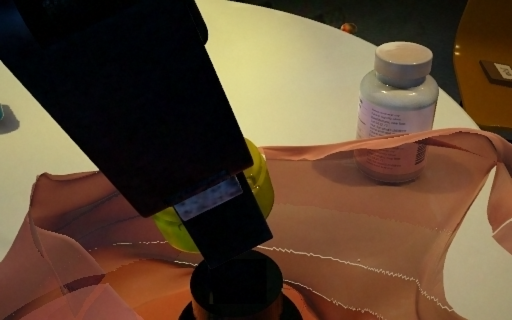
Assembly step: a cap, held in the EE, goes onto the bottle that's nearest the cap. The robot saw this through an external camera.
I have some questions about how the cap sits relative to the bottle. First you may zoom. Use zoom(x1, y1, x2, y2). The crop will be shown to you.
zoom(120, 70, 370, 320)
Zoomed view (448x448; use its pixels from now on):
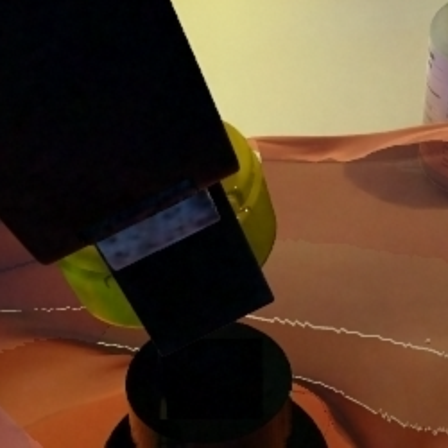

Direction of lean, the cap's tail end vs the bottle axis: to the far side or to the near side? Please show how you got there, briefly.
Leading end at [173, 246]
10 mm back along its center line: [156, 207]
If it were straight, that would be at [170, 203]
The difference has a component of 1.2 px to the near side
At about 3.3 px/mm, that's 1.2 / 3.3 = 0.4 mm
Its tail end leans asin(0.4 / 10) = 2° that way, so its leading end points to the far side
=> Near side

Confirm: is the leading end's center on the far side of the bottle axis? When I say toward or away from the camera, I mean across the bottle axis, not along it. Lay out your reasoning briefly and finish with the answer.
Leading end at [173, 246], bottle at [208, 377]
Gap along the axis ≈ 26.5 mm
Pushed straight on, it lands at [182, 348]
Its miss has a component of 30.7 px to the far side
Scale that way ≈ 3.68 px/mm
Offset = 30.7 / 3.68 = 8.3 mm
=> Yes

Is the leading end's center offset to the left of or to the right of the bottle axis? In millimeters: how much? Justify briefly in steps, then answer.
Leading end at [173, 246], bottle at [208, 377]
Gap along the axis ≈ 26.5 mm
Pushed straight on, it lands at [182, 348]
Its miss has a component of 24.2 px left
Scale that way ≈ 5.05 px/mm
Offset = 24.2 / 5.05 = 4.8 mm
=> Left, 4.8 mm

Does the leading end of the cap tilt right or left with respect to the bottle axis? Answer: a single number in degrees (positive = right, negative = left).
15

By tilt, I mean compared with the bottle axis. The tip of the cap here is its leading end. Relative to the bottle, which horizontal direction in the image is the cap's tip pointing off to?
Right
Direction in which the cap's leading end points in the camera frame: [0.27, 0.76, 0.59]
